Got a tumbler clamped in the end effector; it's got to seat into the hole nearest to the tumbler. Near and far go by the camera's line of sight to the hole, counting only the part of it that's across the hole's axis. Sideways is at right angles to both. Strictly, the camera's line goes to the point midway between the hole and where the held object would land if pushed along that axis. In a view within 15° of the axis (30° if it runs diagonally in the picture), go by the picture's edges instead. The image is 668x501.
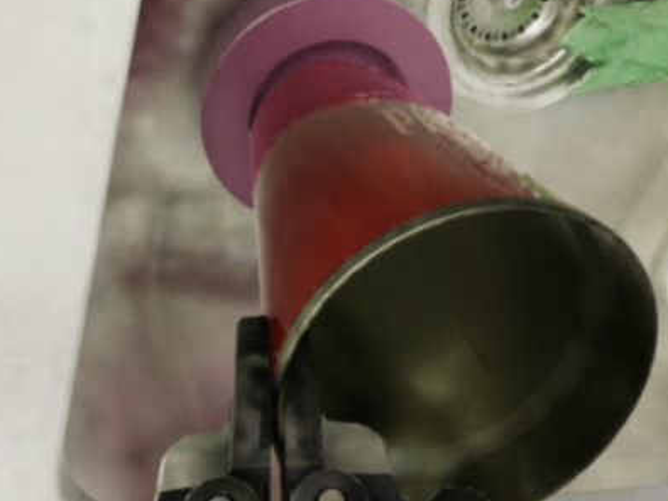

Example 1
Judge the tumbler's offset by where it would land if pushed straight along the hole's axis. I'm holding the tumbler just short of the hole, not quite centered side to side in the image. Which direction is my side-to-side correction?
Rightward.

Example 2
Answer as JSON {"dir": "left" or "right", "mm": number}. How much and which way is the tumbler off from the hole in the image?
{"dir": "left", "mm": 3.9}

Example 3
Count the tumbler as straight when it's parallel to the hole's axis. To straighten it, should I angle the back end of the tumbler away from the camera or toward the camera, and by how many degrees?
Away from the camera, 6.9 degrees

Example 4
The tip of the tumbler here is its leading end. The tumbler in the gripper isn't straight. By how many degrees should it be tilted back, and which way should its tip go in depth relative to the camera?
6.9°, tip toward the camera

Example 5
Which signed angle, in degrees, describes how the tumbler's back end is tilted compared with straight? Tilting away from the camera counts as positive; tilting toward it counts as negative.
-6.9°
